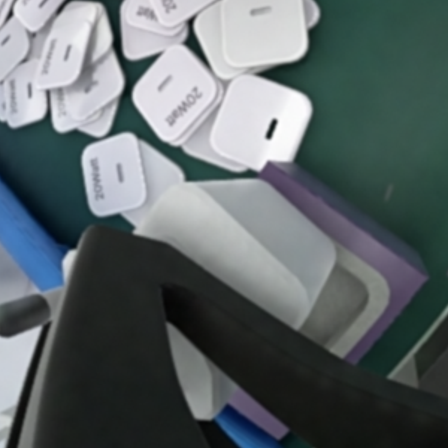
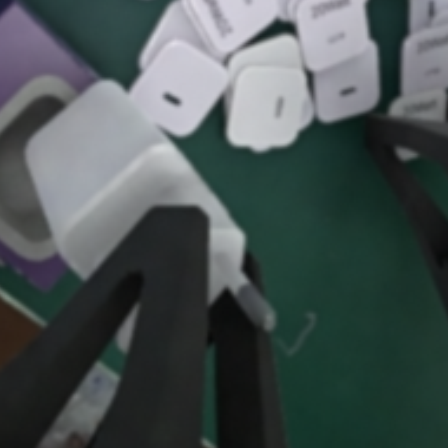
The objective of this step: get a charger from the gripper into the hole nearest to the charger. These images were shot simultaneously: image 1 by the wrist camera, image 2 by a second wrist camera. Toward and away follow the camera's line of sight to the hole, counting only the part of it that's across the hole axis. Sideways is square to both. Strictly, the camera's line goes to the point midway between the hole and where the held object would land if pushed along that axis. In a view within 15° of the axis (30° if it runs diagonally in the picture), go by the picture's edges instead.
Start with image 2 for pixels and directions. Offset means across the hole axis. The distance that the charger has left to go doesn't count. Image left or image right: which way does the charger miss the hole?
Image right
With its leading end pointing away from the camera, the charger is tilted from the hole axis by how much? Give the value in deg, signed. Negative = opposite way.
0
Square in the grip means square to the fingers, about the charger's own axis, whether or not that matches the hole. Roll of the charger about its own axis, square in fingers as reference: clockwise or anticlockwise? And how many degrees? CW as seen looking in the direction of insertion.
7 degrees clockwise
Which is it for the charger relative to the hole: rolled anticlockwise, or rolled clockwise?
clockwise
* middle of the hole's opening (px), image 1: [289, 303]
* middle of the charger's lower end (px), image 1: [259, 255]
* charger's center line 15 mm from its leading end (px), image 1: [242, 267]
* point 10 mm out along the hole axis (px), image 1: [281, 315]
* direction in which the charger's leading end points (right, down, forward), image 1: [0.29, 0.02, 0.96]
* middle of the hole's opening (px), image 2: [43, 169]
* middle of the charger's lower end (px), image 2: [96, 148]
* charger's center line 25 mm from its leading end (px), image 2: [123, 193]
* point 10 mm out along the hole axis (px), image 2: [50, 187]
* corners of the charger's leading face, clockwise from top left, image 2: [15, 149], [108, 70], [170, 148], [85, 225]
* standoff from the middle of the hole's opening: 2.0 mm
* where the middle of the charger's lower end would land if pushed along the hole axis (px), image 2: [94, 145]
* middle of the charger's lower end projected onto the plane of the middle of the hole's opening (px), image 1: [261, 253]
